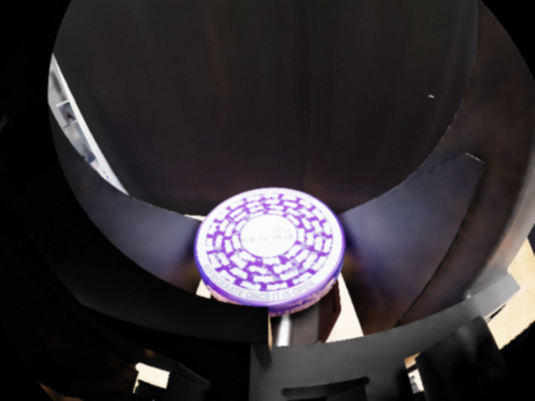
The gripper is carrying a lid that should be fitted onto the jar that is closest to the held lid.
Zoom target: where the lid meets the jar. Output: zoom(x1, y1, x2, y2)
zoom(160, 121, 440, 401)
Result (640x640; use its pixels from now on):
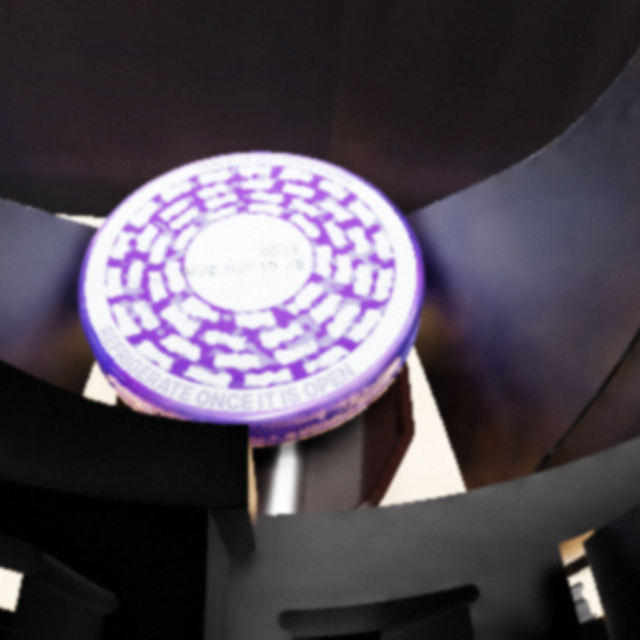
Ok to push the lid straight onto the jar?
Not yet. Tilt the lid's top 10° to the near side, pivoting on its leading end. Shift the lid 22.0 mm to the near side. Then slide it straight on.
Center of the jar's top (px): (263, 402)
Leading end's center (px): (251, 284)
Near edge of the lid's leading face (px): (267, 447)
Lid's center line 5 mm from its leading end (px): (249, 268)
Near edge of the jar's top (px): (279, 555)
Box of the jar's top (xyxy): [113, 271, 415, 552]
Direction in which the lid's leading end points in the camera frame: [0.07, 0.77, 0.63]
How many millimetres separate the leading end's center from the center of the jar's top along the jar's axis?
Unclear when looking along the axis: roughly 0 to 10 mm. A side view would help.
